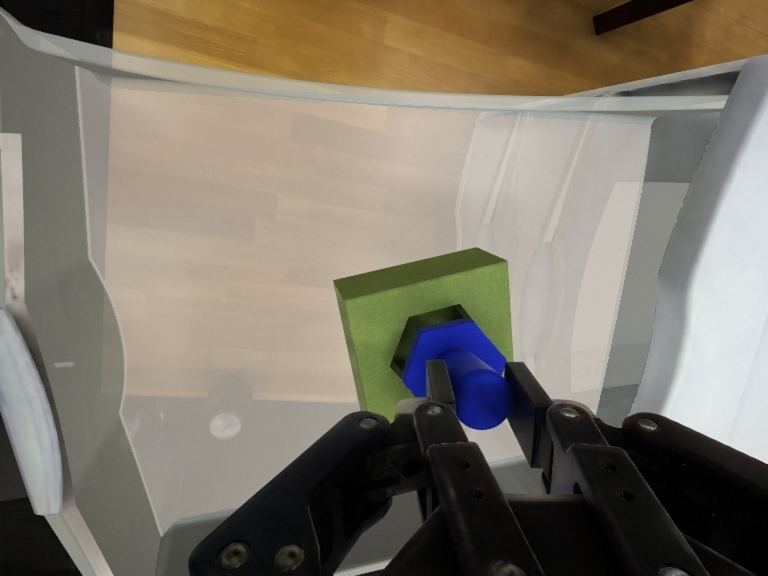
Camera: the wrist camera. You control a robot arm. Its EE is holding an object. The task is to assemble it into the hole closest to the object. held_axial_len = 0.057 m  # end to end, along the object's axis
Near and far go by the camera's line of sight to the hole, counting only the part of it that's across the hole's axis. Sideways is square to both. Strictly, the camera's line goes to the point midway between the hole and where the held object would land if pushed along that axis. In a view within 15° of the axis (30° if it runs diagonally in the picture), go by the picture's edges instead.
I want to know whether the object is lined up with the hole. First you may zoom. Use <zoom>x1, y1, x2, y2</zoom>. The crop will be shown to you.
<zoom>330, 260, 560, 490</zoom>
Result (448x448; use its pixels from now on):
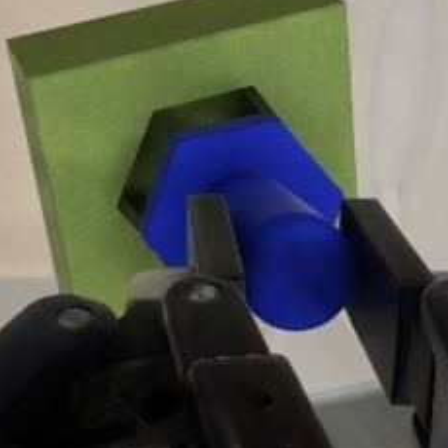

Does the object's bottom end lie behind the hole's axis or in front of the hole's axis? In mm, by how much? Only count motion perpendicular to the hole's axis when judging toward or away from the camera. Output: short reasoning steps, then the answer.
Leading end at (233, 205), hole at (214, 180)
Gap along the axis ≈ 8.6 mm
Pushed straight in, it lands at (220, 190)
Its miss has a component of 11.3 px away from the viewer
Scale that way ≈ 3.19 px/mm
Offset = 11.3 / 3.19 = 3.5 mm
Answer: behind, 3.5 mm

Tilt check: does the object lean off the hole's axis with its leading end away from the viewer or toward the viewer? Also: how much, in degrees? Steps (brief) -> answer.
Leading end at (233, 205)
50 mm back along its center line: (291, 265)
If it were straight, that would be at (335, 323)
The difference has a component of 62.7 px toward the viewer
At about 3.95 px/mm, that's 62.7 / 3.95 = 15.9 mm
Its tail end leans asin(15.9 / 50) = 19° that way, so its leading end points away from the viewer
Answer: away, 19°
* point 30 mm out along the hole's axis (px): (264, 237)
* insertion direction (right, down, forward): [-0.26, -0.29, 0.92]
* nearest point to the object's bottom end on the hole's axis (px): (227, 195)
